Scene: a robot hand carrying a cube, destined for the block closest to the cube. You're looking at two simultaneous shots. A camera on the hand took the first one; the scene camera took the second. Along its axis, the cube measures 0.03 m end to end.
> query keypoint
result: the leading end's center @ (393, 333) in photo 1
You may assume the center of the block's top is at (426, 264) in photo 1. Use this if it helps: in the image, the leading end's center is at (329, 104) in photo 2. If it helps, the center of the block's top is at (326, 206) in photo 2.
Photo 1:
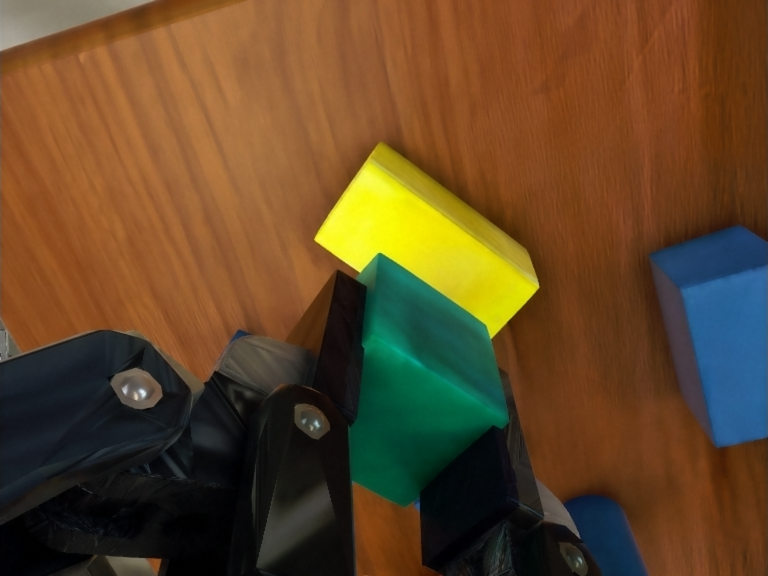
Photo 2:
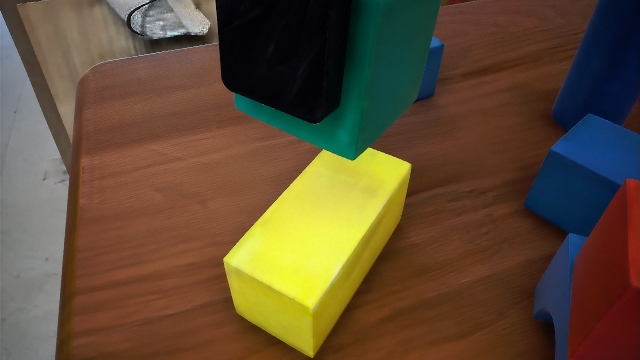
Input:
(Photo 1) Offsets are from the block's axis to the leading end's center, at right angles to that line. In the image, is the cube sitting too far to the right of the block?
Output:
No

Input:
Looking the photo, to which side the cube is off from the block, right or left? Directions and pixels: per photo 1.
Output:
Left

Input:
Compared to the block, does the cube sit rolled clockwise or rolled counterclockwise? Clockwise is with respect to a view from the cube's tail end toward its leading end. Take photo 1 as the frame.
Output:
clockwise

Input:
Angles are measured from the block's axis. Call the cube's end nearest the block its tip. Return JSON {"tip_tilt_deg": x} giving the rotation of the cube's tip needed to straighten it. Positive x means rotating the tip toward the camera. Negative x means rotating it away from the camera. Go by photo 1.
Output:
{"tip_tilt_deg": -4}

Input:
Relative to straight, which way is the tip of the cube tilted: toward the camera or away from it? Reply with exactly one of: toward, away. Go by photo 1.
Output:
toward
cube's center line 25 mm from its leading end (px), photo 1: (391, 412)
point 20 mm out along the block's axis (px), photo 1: (425, 294)
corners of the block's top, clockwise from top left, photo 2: (336, 134), (413, 163), (312, 310), (220, 258)
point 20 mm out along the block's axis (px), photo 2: (327, 154)
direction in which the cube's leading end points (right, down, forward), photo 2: [-0.07, 0.75, 0.65]
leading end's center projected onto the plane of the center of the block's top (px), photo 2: (328, 223)
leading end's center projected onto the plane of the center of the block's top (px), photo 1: (403, 263)
